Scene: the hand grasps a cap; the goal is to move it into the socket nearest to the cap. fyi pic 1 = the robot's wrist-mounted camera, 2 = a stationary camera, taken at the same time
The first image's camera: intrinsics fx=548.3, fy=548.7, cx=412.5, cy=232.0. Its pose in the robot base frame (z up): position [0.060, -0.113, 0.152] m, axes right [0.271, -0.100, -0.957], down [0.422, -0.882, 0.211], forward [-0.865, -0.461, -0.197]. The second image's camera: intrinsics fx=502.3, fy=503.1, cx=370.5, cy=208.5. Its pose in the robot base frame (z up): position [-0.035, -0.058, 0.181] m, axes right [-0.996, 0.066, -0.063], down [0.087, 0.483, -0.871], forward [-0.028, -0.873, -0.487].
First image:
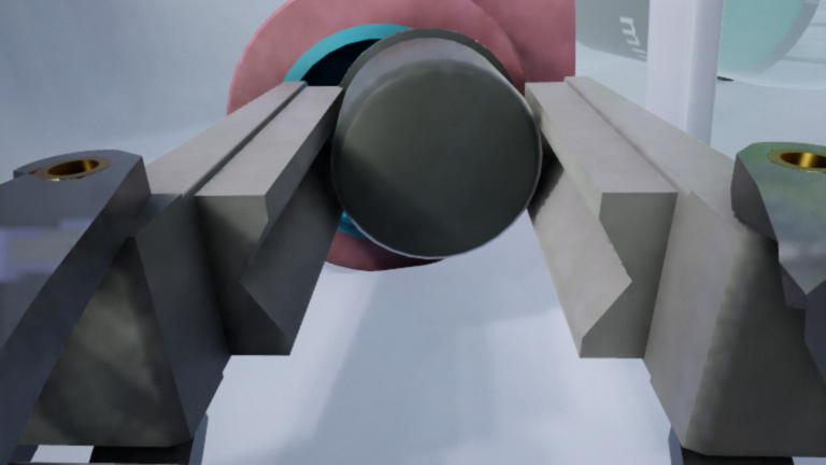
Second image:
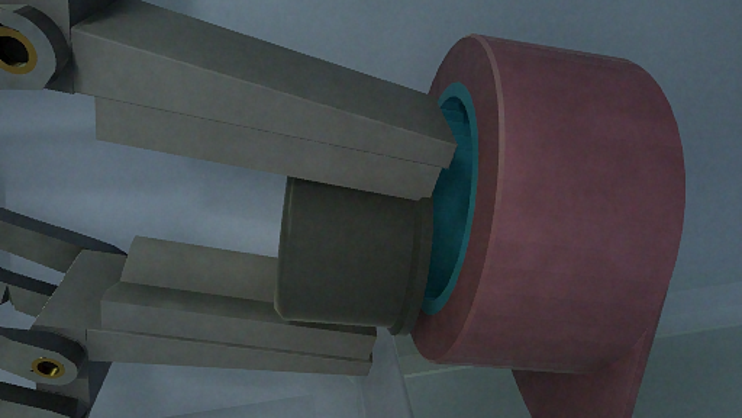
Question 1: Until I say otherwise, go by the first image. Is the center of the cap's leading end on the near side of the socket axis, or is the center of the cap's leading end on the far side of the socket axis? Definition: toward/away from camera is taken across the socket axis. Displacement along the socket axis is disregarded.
Near side
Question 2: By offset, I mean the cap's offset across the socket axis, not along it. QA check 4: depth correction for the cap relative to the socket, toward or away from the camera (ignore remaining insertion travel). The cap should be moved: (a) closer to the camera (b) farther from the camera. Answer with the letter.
b
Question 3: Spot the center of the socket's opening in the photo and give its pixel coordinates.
(383, 141)
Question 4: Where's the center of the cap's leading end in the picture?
(426, 125)
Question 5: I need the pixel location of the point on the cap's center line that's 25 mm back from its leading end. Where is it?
(437, 169)
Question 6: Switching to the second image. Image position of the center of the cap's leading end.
(408, 243)
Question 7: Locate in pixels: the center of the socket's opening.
(436, 198)
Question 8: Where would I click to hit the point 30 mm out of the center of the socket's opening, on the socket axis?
(292, 181)
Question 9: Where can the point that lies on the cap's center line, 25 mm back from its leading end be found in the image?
(288, 231)
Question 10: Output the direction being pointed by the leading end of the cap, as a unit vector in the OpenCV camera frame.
[0.99, 0.10, 0.13]
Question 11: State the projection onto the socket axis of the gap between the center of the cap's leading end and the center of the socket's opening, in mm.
4.7 mm
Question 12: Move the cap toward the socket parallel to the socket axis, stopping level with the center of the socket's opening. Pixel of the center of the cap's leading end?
(430, 245)
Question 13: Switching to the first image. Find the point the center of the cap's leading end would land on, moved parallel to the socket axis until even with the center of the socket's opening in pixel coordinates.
(424, 119)
